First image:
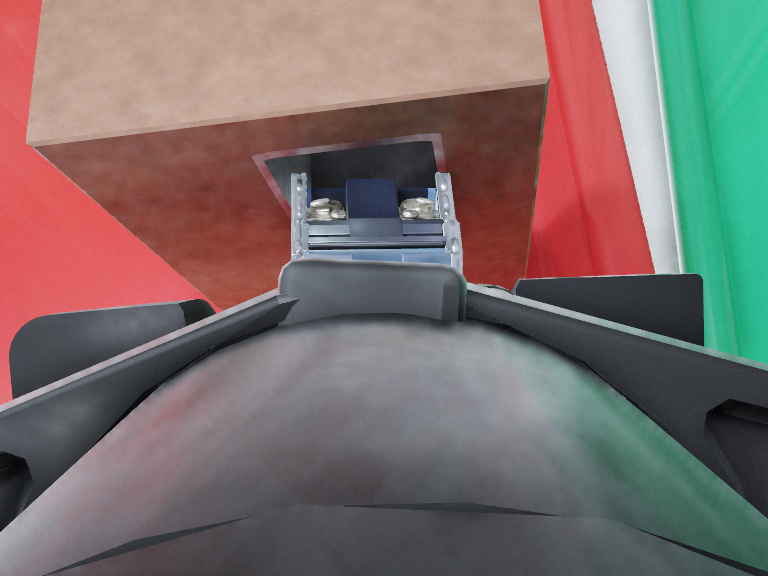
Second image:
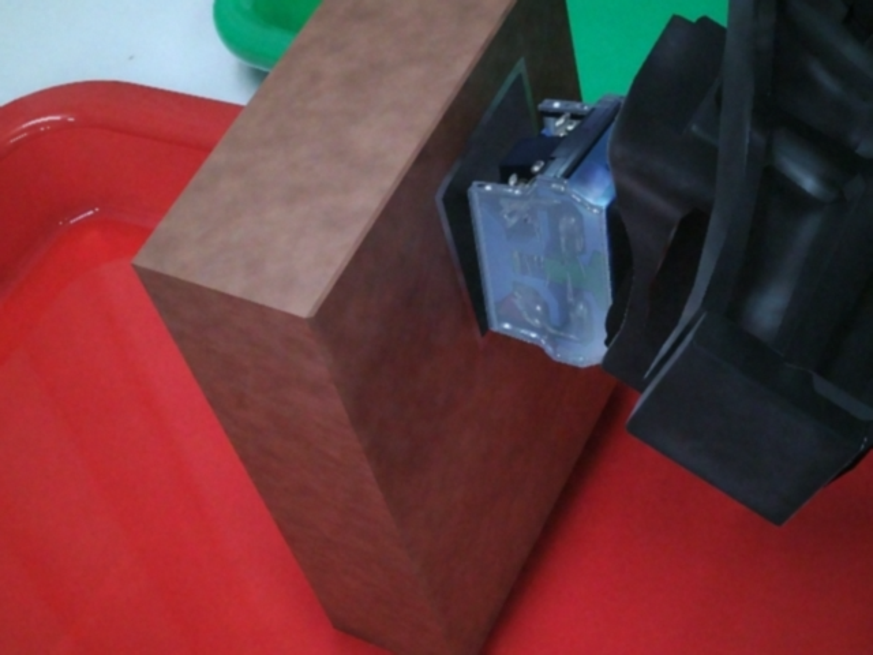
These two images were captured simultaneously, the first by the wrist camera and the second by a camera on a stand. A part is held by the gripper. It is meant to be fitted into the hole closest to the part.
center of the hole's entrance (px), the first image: x=364, y=198
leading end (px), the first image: x=366, y=212
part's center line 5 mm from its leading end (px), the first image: x=367, y=235
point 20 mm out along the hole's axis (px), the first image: x=369, y=295
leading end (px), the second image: x=516, y=214
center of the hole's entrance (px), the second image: x=500, y=209
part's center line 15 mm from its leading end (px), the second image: x=595, y=230
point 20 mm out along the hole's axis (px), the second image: x=607, y=236
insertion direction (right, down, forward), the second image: [-0.87, -0.27, 0.41]
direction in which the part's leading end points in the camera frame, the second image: [-0.86, -0.22, 0.45]
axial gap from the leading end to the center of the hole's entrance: 2.7 mm
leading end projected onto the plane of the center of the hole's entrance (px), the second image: x=501, y=210
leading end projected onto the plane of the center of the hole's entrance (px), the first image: x=365, y=199

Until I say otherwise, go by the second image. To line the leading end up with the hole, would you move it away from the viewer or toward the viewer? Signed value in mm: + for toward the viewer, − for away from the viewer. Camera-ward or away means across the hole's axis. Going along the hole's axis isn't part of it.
0.6

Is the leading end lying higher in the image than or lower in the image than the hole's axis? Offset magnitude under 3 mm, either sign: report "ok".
ok

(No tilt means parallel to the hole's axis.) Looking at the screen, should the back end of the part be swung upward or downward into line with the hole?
downward

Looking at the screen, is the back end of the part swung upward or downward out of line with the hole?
upward

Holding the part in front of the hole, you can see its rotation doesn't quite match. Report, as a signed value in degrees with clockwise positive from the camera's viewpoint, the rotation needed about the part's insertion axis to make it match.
-13 degrees

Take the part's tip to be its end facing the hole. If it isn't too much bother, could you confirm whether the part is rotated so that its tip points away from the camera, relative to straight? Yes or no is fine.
Yes

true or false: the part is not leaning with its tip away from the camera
false
